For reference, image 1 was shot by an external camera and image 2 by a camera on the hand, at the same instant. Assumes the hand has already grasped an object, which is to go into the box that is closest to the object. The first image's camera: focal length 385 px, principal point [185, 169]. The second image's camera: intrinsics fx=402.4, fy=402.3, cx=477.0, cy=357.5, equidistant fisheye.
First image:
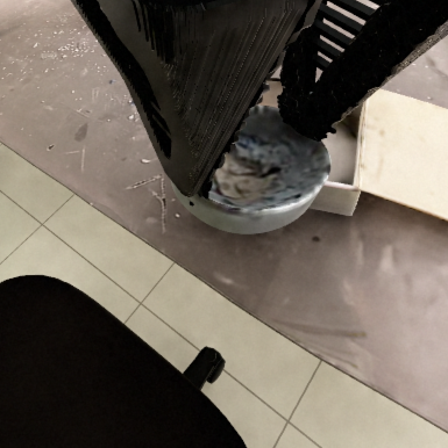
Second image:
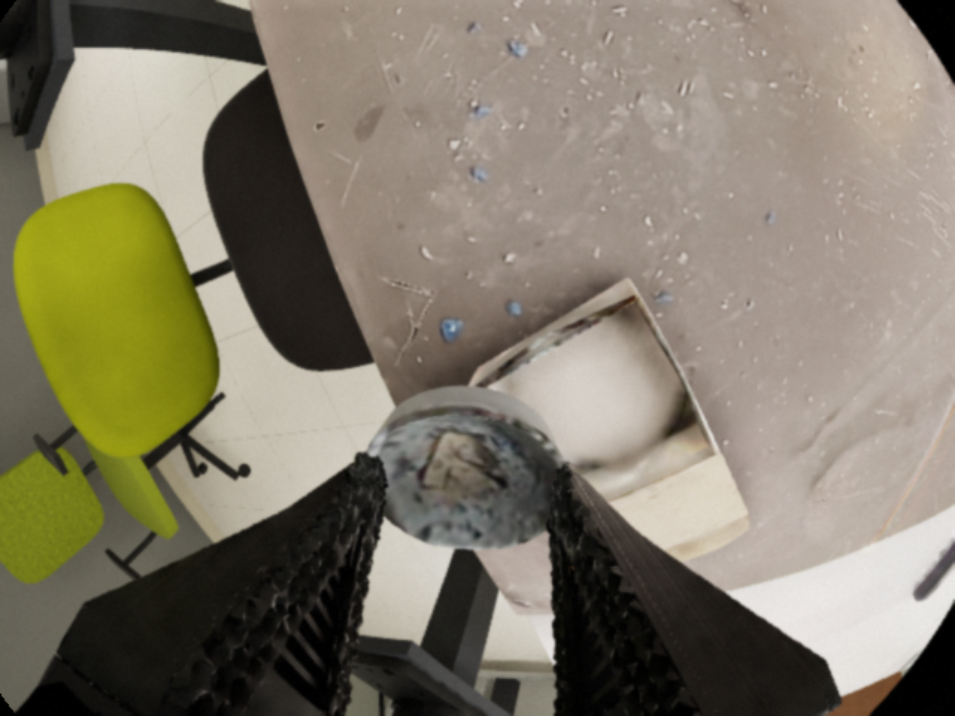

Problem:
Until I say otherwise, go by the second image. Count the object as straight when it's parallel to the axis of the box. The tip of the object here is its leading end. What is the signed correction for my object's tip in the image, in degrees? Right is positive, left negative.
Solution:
11°
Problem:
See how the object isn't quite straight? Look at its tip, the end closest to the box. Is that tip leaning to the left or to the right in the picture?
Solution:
Left
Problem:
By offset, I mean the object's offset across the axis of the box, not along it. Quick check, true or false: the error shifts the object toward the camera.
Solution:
False
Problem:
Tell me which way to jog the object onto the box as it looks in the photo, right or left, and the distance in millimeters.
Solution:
Right, 33 millimeters
